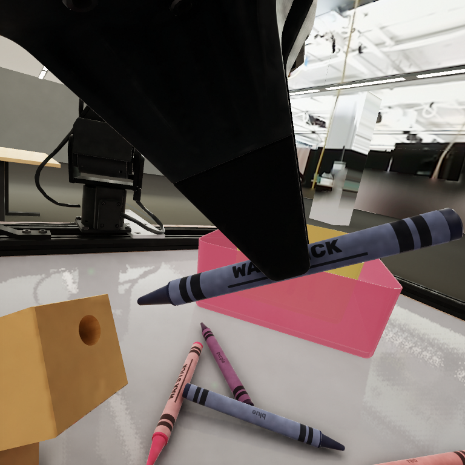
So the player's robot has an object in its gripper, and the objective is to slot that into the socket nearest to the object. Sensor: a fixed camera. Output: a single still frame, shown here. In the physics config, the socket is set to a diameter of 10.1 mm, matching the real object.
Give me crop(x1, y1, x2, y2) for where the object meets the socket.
crop(70, 230, 240, 400)
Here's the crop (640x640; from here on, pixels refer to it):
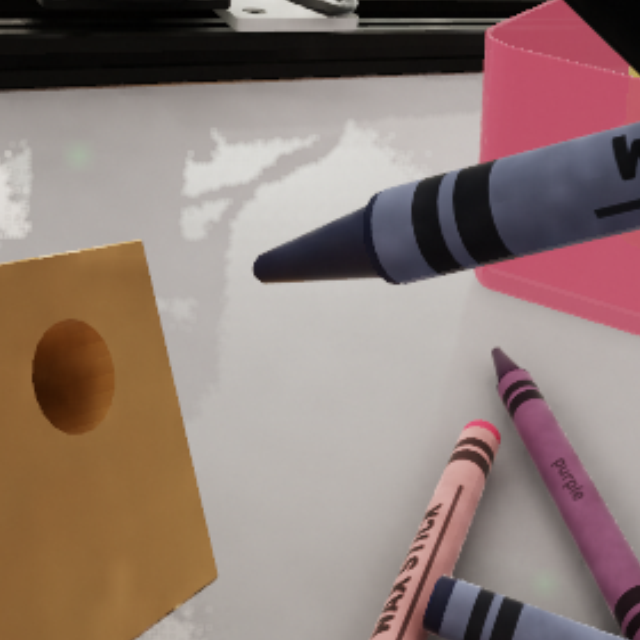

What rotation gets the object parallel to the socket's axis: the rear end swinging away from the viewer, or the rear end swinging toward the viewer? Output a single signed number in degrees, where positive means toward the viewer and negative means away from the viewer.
-7

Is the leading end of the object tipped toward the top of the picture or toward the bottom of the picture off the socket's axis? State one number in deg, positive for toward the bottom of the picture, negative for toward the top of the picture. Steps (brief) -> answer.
Leading end at [258, 270]
30 mm back along its center line: [563, 194]
If it were straight, that would be at [571, 172]
The difference has a component of 19.6 px toward the bottom of the picture
At about 12.18 px/mm, that's 19.6 / 12.18 = 1.6 mm
Its rear end leans asin(1.6 / 30) = 3° that way, so its leading end points toward the top of the picture
Final answer: -3

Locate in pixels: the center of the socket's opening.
[75, 375]

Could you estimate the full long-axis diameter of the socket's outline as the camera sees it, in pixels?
117 px

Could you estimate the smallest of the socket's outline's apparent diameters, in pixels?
83 px

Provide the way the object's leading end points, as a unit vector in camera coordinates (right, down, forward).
[-0.92, 0.28, 0.29]

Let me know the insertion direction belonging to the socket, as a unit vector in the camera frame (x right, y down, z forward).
[-0.93, 0.32, 0.17]

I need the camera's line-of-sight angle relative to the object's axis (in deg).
52°

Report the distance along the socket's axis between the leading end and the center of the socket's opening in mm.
19.0 mm

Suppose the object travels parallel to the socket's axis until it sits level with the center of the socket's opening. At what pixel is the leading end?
[77, 326]

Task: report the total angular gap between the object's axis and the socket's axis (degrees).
7°
